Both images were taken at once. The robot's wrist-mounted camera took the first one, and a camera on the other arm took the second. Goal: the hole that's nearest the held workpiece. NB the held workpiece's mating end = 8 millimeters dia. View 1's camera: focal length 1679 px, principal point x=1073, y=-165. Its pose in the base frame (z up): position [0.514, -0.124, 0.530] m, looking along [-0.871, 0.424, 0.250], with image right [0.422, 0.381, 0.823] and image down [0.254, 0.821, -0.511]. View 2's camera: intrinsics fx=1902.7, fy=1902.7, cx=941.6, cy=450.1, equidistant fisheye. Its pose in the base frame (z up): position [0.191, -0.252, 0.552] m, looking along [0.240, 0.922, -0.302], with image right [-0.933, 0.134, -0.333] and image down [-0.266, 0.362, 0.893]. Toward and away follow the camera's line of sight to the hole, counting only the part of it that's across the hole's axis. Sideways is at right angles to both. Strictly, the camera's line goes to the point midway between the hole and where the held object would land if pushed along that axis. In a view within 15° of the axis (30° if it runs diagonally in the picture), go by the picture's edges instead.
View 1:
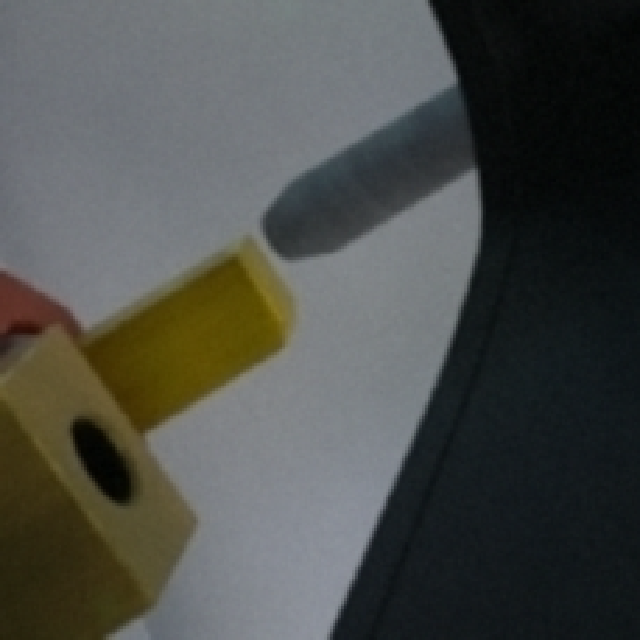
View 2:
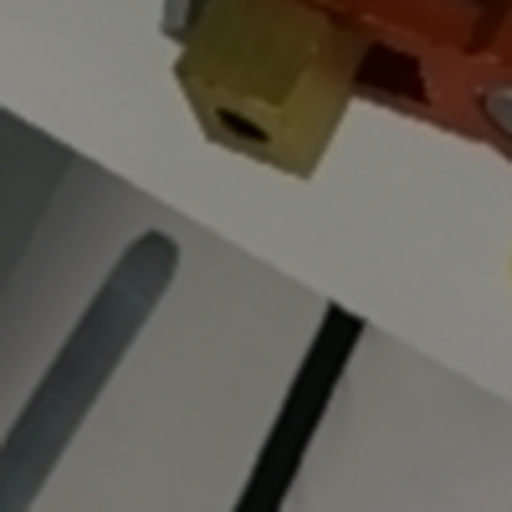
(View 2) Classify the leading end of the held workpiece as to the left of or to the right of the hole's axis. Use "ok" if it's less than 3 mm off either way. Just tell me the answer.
ok

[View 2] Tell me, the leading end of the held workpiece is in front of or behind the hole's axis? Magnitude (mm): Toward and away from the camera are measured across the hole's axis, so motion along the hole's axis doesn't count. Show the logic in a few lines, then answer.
View 2: leading end at x=166, y=237, hole at x=241, y=127
View 1: leading end at x=275, y=239, hole at x=105, y=459
Let g be the gap along the axis, d the offset away from view 2's camera, and s the offset to the right in view 2
s ≈ -2.2 mm
In view 2 it looks 17.9 mm out along the axis: 0.95 g + 0.31 d = 17.9
In view 1 it looks -9.1 mm across the axis (down is positive): 0.98 d + 0.22 s = -9.1
Solving: g = 21.7 mm, d = -8.8 mm
=> 8.8 mm in front

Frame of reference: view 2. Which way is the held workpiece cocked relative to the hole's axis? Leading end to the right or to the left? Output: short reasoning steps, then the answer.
Leading end at x=166, y=237
30 mm back along its center line: x=46, y=424
If it were straight, that would be at x=69, y=436
The difference has a component of 25.7 px to the left
At about 7.4 px/mm, that's 25.7 / 7.4 = 3.5 mm
Its back end leans asin(3.5 / 30) = 7° that way, so its leading end points to the right
=> Right

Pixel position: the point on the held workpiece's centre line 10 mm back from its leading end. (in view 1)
x=371, y=181

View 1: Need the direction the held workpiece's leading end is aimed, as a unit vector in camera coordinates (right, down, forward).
[-0.85, 0.51, -0.13]

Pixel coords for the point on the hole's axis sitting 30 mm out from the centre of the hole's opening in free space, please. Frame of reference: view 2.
x=147, y=311

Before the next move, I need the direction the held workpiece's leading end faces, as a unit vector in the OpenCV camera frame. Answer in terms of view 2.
[0.44, -0.84, 0.31]

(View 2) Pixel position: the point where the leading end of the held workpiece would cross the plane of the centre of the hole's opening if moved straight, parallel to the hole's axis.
x=236, y=102

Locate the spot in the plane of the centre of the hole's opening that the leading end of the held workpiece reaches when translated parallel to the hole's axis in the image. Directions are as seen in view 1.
x=52, y=374

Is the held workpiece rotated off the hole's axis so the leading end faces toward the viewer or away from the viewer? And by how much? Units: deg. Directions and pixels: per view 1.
7° away

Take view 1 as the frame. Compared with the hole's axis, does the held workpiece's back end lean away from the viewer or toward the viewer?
Toward
